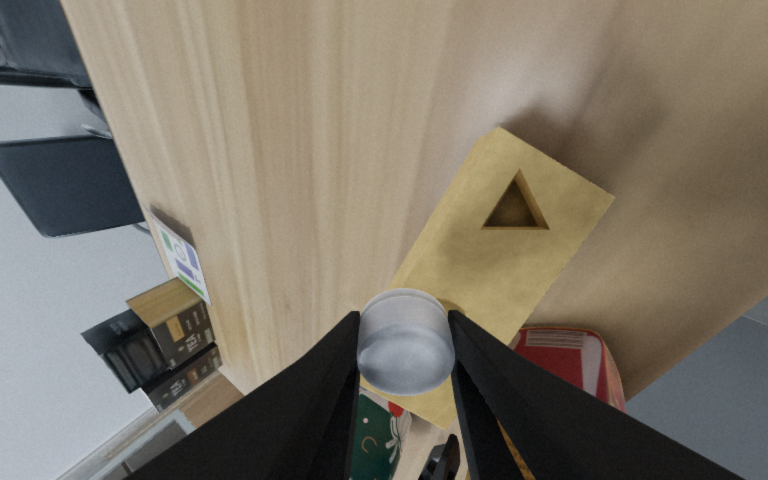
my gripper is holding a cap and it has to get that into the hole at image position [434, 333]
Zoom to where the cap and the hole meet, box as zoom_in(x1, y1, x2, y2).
zoom_in(250, 130, 530, 410)
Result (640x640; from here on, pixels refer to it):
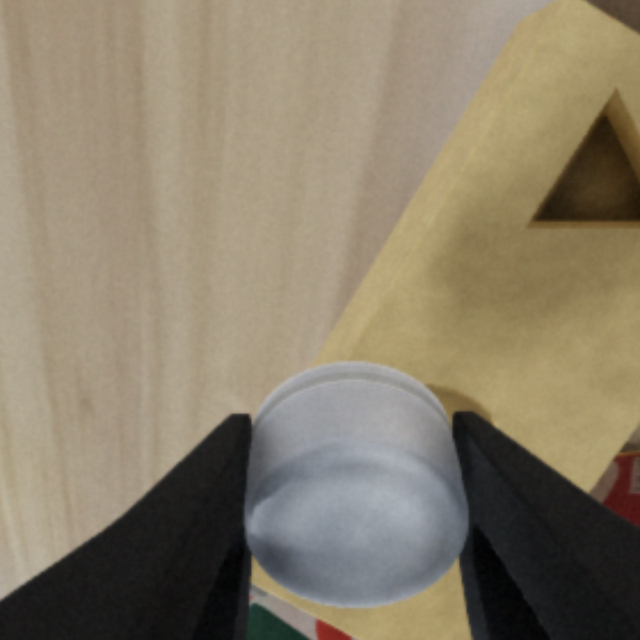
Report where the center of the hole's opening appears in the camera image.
[422, 464]
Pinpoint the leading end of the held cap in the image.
[350, 447]
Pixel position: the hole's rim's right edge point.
[506, 449]
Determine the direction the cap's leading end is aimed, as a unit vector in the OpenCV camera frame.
[0.02, -0.40, 0.92]
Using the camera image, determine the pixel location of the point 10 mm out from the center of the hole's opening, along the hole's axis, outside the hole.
[429, 491]
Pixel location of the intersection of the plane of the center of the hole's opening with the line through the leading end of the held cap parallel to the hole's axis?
[345, 369]
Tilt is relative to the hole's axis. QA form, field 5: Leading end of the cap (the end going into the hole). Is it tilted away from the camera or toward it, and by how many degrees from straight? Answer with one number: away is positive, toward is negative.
-13°
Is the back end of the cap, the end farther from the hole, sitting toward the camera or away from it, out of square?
Away from it
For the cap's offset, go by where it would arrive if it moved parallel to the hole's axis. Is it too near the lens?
Yes
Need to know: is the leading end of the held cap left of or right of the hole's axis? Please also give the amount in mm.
11 mm left
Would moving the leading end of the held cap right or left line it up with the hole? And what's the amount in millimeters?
11 mm right
